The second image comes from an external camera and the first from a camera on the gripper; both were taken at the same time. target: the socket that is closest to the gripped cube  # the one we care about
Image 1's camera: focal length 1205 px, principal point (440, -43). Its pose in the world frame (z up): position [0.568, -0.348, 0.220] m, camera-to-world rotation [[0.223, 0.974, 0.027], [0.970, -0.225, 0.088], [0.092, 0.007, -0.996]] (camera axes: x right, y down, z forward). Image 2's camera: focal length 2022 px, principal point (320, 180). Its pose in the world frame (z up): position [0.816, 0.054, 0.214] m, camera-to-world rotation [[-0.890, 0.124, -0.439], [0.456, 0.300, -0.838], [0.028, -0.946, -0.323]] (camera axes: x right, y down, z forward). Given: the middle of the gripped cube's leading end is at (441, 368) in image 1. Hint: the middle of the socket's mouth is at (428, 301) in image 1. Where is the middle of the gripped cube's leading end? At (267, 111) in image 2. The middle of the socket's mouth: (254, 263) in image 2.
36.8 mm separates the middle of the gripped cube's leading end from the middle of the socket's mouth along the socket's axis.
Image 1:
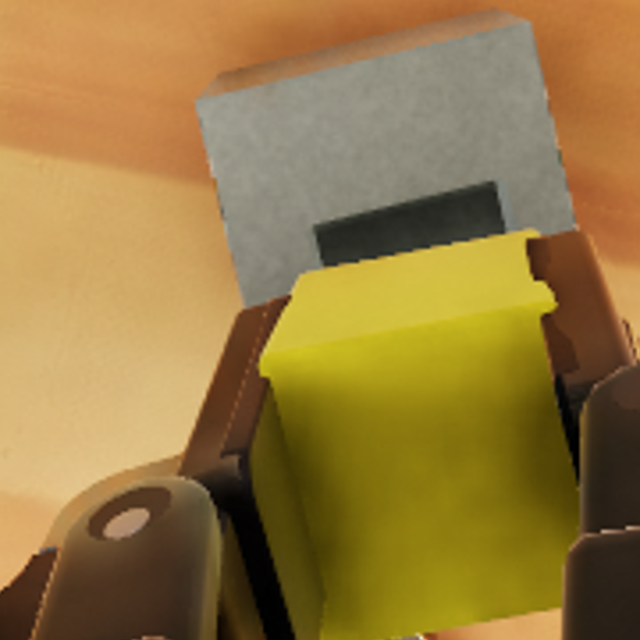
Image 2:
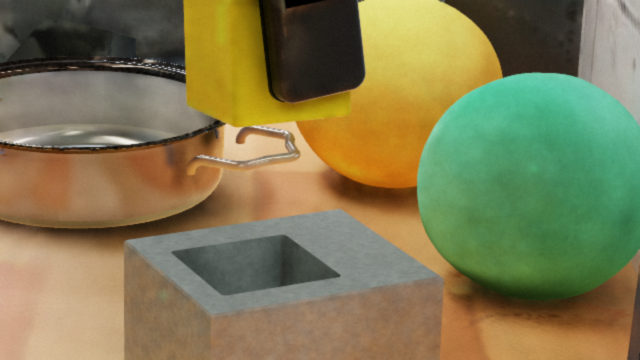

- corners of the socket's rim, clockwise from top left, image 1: (305, 227), (505, 177), (549, 373), (351, 426)
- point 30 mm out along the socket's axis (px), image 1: (448, 371)
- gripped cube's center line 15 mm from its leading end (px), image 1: (439, 420)
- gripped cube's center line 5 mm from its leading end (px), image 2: (267, 90)
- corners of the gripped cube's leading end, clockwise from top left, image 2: (185, 107), (298, 95), (352, 116), (234, 128)
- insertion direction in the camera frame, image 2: [-0.03, 0.95, 0.32]
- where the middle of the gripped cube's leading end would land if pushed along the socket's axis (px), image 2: (264, 260)
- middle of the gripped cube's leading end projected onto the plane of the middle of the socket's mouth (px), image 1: (418, 283)
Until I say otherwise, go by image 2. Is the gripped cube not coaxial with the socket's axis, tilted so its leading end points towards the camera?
yes
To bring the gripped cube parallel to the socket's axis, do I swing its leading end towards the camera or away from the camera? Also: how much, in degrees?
5.9° away
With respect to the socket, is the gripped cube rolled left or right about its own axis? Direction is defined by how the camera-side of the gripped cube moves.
left
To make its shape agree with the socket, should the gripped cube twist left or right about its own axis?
right
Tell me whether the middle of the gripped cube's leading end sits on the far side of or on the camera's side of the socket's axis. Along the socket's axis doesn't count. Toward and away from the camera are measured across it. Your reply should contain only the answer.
far side
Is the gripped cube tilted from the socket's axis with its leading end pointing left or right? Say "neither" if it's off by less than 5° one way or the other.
neither
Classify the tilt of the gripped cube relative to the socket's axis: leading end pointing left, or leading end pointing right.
right
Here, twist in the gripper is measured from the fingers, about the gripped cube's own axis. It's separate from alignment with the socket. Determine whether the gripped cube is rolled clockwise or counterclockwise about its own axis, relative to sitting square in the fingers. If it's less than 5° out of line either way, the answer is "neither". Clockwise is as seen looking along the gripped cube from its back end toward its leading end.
neither
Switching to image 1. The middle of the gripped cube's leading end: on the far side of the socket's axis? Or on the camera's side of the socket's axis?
camera's side
